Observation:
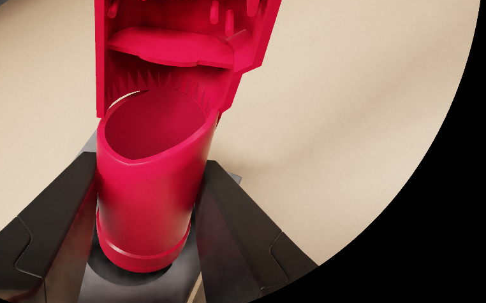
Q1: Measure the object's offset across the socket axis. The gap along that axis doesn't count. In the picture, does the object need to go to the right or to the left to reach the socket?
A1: It needs to go to the left.
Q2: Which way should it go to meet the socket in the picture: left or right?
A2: Left
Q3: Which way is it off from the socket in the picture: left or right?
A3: Right
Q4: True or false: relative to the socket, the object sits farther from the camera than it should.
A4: True
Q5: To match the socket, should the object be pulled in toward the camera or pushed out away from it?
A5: Pulled in
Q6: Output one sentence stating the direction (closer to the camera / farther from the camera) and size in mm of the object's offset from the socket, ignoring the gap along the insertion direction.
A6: The object is 2.3 mm farther from the camera.
